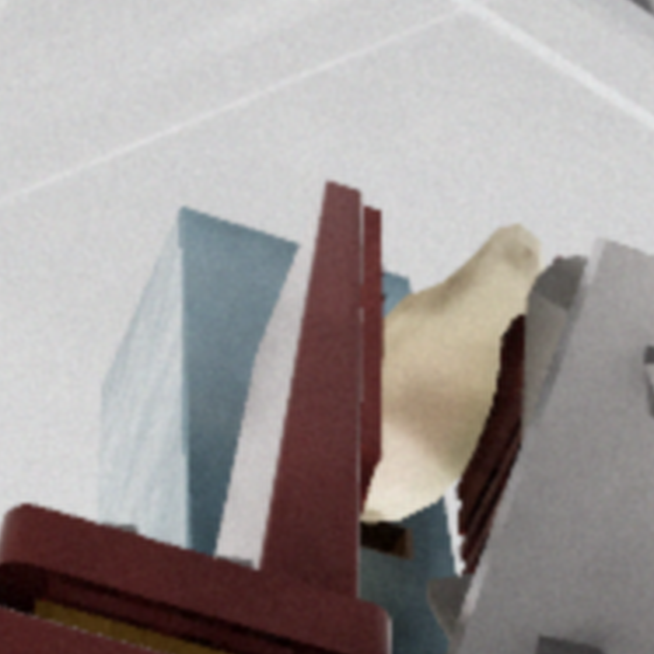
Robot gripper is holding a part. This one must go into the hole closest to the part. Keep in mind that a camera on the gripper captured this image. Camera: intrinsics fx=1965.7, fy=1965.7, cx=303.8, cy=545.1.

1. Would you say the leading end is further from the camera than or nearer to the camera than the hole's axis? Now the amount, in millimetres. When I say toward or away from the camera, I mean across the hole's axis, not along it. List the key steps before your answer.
Leading end at (354, 511), hole at (328, 521)
Gap along the axis ≈ 1.6 mm
Pushed straight in, it lands at (348, 522)
Its miss has a component of 9.2 px further from the camera
Scale that way ≈ 5.82 px/mm
Offset = 9.2 / 5.82 = 1.6 mm
=> Further, 1.6 mm
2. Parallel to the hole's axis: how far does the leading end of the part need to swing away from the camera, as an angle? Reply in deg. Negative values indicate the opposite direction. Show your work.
If it were straight, the part would be seen about 53° from end-on
It's seen about 62° from end-on
Its back end leans 62 - 53 = 9° further from the camera, so its leading end points nearer to the camera
=> 9
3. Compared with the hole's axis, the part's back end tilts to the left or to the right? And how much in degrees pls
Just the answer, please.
Right, 1°
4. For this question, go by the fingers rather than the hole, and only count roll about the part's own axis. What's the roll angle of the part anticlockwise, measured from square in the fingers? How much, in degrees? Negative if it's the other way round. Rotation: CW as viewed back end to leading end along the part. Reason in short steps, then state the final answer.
Across its leading end, its midline runs from (321, 497) to (387, 524)
Square in the fingers, that would run from (321, 497) to (387, 525)
So it's rolled about 2° anticlockwise
=> 2
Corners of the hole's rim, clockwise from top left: (246, 483), (405, 527), (409, 559), (248, 515)
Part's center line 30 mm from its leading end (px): (498, 275)
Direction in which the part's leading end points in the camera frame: [-0.45, 0.74, 0.50]
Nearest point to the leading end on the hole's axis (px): (334, 510)
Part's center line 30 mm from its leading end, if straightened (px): (482, 288)
